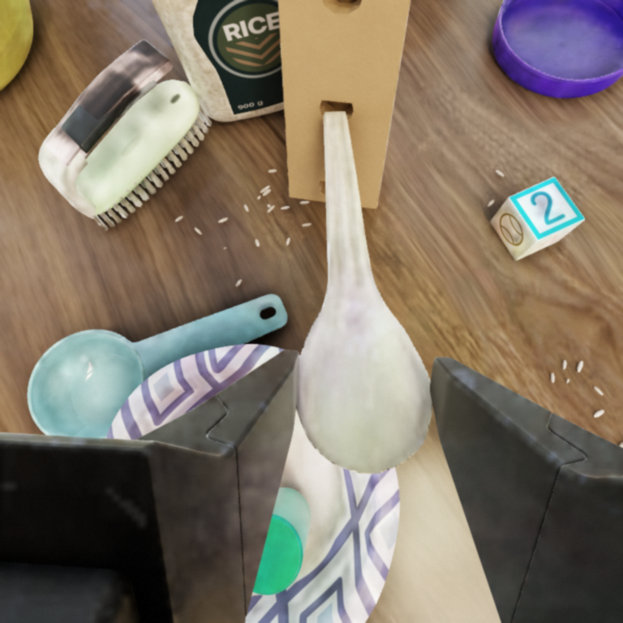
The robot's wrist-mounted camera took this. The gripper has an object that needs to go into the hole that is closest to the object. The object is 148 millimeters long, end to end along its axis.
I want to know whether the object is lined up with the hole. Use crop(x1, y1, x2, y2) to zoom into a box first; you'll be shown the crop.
crop(270, 90, 370, 190)
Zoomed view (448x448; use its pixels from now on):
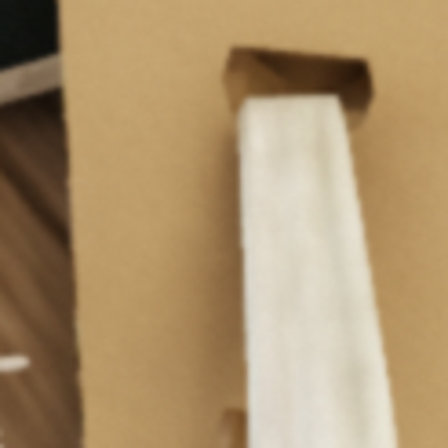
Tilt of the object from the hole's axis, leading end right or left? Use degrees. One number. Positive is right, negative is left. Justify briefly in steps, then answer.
Leading end at (290, 112)
30 mm back along its center line: (311, 316)
If it were straight, that would be at (230, 284)
The difference has a component of 86.7 px right
At about 11.36 px/mm, that's 86.7 / 11.36 = 7.6 mm
Its tail end leans asin(7.6 / 30) = 15° that way, so its leading end points left
=> -15
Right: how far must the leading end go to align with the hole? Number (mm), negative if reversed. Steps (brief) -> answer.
Leading end at (290, 112), hole at (297, 98)
Gap along the axis ≈ 2.9 mm
Pushed straight in, it lands at (295, 97)
Its miss has a component of 1.7 px left
Scale that way ≈ 10.23 px/mm
Offset = 1.7 / 10.23 = 0.2 mm
=> 0.2
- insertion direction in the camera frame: [0.21, -0.79, 0.58]
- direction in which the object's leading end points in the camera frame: [-0.03, -0.85, 0.52]
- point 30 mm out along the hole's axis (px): (238, 267)
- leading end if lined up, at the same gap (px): (291, 113)
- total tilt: 15°
